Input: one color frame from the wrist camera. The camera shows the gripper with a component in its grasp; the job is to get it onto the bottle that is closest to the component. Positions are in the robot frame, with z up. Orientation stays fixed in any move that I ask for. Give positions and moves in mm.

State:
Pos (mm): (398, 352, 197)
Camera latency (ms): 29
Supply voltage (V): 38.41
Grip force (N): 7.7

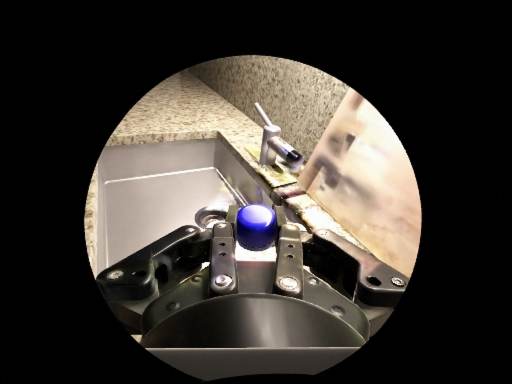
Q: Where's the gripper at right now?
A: (398, 352, 197)
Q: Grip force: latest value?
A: 7.7 N
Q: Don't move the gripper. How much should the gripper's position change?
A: (0, 0, 0)
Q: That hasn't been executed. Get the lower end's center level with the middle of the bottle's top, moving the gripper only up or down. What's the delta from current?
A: (0, 0, -12)
